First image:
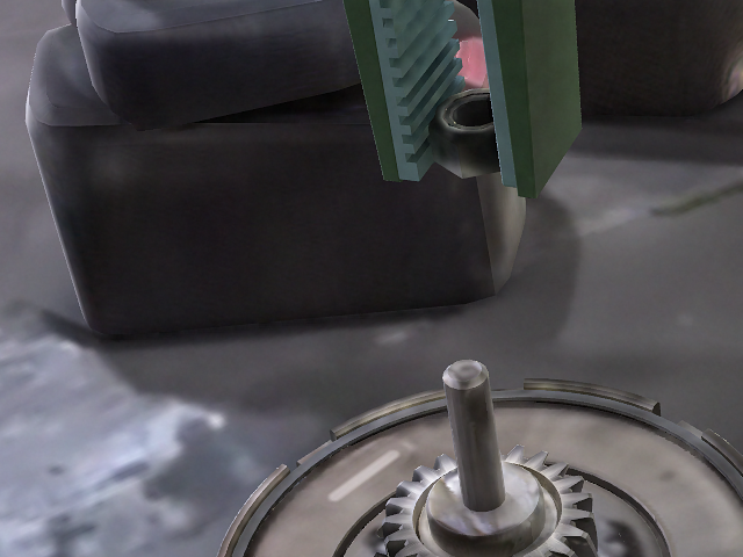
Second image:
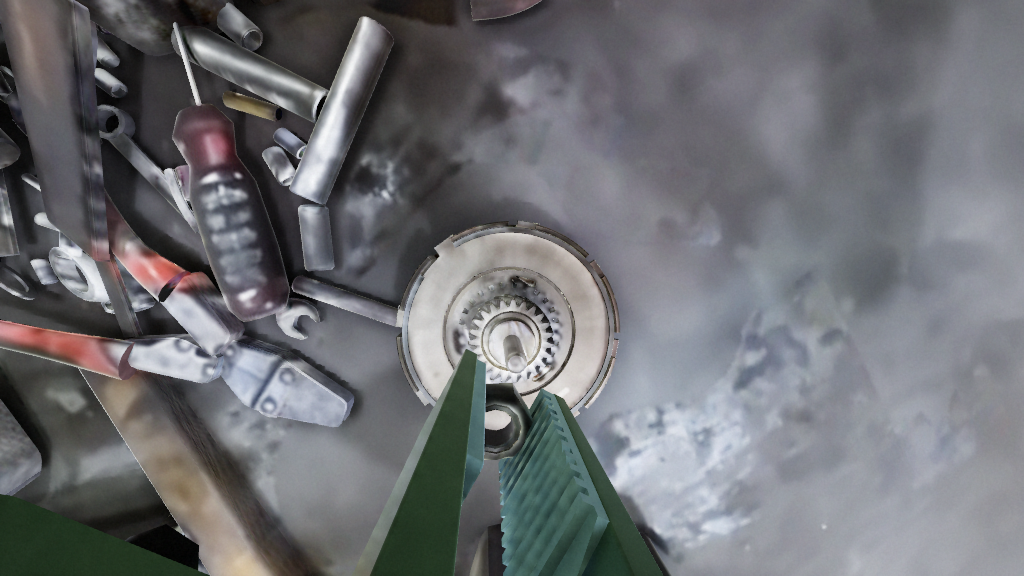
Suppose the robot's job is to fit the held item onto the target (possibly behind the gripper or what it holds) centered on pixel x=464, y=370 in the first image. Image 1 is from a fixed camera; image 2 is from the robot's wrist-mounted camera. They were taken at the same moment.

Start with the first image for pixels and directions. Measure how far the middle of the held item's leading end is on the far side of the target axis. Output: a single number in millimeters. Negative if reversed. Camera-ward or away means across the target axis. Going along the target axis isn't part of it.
-2.4
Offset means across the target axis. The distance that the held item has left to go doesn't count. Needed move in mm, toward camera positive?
-2.4 mm
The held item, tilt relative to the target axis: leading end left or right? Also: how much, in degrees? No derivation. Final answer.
right, 1°
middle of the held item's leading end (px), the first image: (482, 149)
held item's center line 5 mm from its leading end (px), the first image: (479, 126)
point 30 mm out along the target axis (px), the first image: (446, 250)
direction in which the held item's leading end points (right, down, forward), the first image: [0.15, 0.80, 0.58]
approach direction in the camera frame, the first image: [0.14, 0.79, 0.59]
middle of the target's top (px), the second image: (516, 363)
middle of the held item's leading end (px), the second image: (494, 413)
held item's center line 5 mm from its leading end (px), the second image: (495, 422)
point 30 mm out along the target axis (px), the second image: (522, 390)
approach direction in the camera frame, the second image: [-0.05, -0.09, 0.99]
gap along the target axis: 53.3 mm
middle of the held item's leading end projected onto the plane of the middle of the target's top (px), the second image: (493, 357)
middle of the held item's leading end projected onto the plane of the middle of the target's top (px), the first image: (512, 371)
